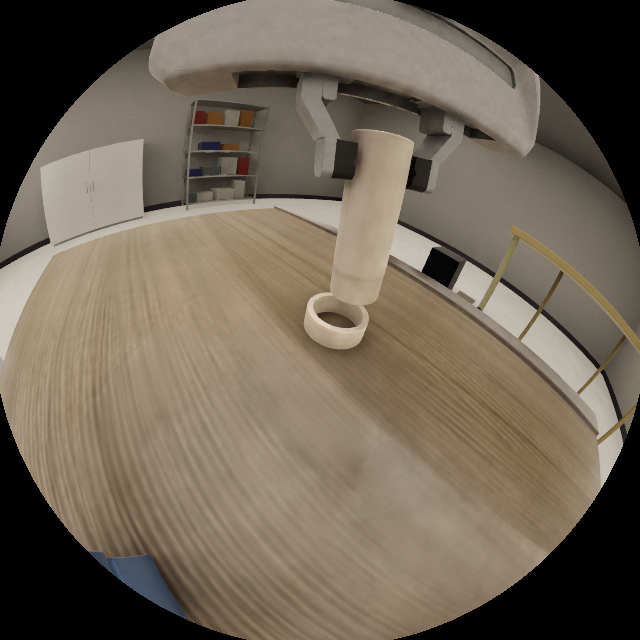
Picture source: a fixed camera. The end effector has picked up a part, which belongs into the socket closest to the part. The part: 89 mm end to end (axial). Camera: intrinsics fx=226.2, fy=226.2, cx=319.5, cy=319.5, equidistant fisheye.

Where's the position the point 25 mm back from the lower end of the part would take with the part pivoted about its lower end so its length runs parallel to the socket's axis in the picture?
[366, 253]
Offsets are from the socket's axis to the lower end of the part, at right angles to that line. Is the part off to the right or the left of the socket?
It's off to the right.
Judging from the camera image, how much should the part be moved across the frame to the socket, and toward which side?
5.4 mm toward the left
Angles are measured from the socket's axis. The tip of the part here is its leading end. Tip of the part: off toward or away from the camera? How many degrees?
Away, 3°
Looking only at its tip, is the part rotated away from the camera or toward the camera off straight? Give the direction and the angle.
Away from the camera, 3°
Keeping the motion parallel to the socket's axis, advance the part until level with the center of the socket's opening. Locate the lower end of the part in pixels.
[347, 311]
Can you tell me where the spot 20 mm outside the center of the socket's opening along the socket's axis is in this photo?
[346, 283]
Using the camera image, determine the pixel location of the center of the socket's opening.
[338, 310]
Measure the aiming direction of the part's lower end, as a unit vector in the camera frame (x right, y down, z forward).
[-0.10, 0.76, 0.64]
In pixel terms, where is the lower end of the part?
[353, 291]
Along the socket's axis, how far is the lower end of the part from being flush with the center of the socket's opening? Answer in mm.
15.1 mm
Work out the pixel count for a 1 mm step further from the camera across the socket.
0.9
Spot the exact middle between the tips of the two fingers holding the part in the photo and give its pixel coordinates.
[375, 185]
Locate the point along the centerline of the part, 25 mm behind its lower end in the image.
[361, 253]
